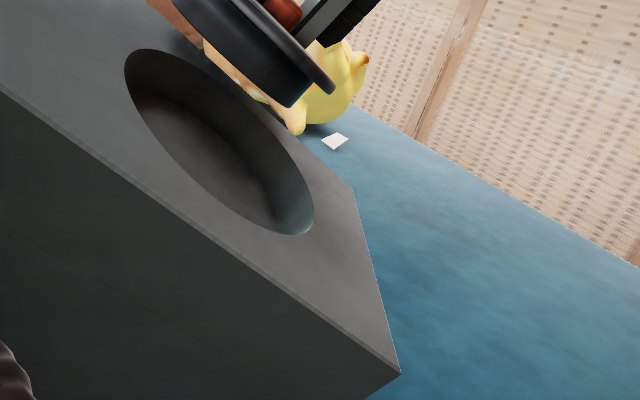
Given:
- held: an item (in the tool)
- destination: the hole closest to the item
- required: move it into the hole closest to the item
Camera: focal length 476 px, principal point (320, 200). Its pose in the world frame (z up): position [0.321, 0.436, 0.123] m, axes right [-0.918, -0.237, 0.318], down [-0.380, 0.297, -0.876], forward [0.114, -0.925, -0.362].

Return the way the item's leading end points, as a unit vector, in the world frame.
[0.39, 0.21, -0.90]
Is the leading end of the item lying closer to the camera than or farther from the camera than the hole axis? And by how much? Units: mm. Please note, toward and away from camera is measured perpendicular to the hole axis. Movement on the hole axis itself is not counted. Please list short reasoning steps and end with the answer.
Leading end at (233, 55), hole at (231, 139)
Gap along the axis ≈ 9.5 mm
Pushed straight in, it lands at (214, 76)
Its miss has a component of 33.2 px farther from the camera
Scale that way ≈ 1.07 px/mm
Offset = 33.2 / 1.07 = 31.0 mm
Final answer: Farther, 31.0 mm
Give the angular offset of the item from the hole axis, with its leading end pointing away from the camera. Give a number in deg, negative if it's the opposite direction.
-9
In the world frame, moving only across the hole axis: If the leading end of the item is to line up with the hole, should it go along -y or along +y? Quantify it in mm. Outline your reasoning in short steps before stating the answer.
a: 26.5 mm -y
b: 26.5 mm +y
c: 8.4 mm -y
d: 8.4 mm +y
Move right ≈ 16.3 mm, along [-0.86, -0.22, -0.46]
Move farther from the camera ≈ -31.0 mm, along [0.23, -0.97, 0.05]
y: 16.3 × -0.22 + -31.0 × -0.97 = 26.5 mm
Final answer: b
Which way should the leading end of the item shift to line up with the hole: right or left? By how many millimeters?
Right, 16.3 mm
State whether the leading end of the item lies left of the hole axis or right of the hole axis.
Left
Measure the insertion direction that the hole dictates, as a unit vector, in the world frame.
[0.46, 0.07, -0.88]
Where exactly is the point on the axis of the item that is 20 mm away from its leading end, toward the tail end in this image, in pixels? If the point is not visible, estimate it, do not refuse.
(275, 7)
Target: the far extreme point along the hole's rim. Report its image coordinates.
(251, 110)
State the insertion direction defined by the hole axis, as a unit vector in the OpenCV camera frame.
[-0.72, 0.62, 0.31]
